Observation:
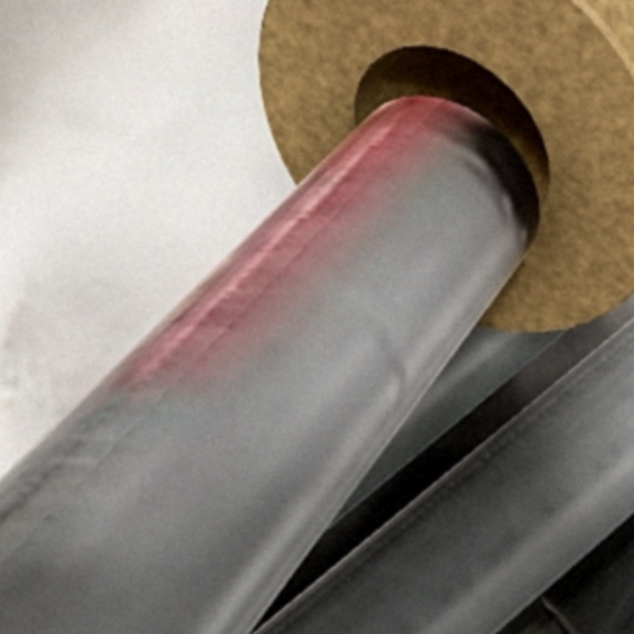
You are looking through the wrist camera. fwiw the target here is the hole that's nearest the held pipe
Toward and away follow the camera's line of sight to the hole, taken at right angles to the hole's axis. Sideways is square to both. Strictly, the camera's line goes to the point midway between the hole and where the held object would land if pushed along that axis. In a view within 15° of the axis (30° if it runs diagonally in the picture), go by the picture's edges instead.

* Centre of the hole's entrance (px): (448, 148)
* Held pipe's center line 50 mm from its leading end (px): (156, 523)
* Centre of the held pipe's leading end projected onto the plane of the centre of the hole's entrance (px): (452, 180)
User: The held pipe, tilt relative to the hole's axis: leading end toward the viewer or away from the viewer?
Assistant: Away
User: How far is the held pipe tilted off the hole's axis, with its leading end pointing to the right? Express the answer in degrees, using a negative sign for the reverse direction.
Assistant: -1
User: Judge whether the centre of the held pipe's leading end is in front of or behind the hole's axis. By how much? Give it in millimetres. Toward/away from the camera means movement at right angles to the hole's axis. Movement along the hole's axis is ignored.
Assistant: Behind, 3.1 mm
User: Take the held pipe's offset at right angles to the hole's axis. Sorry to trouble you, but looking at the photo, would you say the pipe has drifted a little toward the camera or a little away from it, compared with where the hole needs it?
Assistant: away
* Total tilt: 4°
